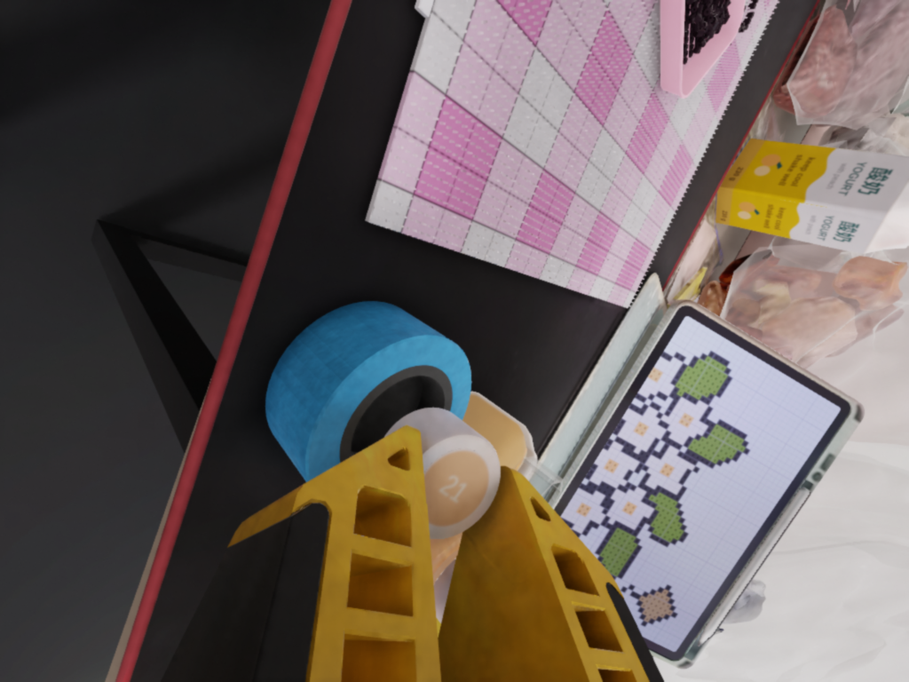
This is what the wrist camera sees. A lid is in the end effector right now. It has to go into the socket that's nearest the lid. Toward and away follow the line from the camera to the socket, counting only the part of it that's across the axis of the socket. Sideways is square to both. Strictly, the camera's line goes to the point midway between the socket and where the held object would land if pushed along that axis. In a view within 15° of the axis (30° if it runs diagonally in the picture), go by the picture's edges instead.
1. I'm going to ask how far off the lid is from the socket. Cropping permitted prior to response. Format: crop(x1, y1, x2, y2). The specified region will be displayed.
crop(300, 340, 500, 540)
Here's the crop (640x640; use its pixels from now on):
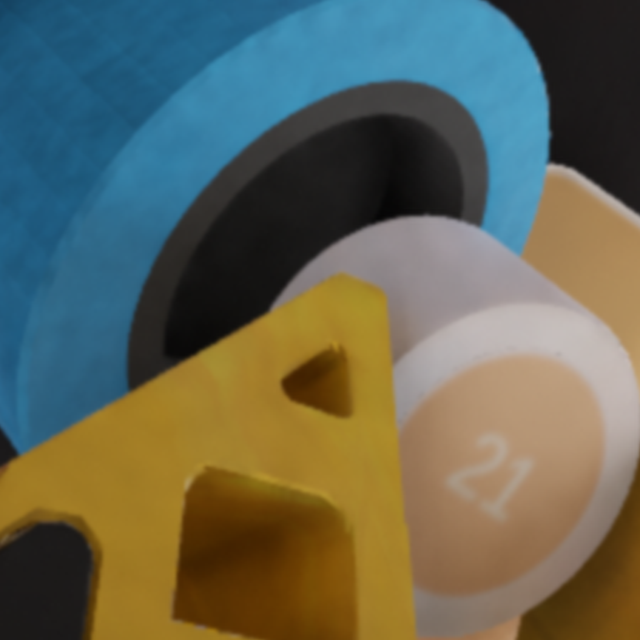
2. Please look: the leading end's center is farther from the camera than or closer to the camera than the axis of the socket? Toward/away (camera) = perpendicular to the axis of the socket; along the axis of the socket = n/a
farther
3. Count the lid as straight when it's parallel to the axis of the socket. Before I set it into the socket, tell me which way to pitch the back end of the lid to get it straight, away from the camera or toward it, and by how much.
Away from the camera by 22°
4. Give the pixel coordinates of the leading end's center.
[396, 365]
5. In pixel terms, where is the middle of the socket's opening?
[326, 274]
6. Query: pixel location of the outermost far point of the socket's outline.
[396, 342]
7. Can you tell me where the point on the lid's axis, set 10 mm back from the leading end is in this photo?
[445, 419]
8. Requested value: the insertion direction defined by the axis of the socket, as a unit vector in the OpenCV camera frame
[-0.67, -0.42, 0.61]
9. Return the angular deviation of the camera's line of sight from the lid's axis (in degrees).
36
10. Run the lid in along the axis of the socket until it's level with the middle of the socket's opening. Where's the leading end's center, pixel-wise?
[326, 298]
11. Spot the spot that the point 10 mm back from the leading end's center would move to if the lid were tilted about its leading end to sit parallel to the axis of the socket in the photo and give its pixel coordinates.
[470, 436]
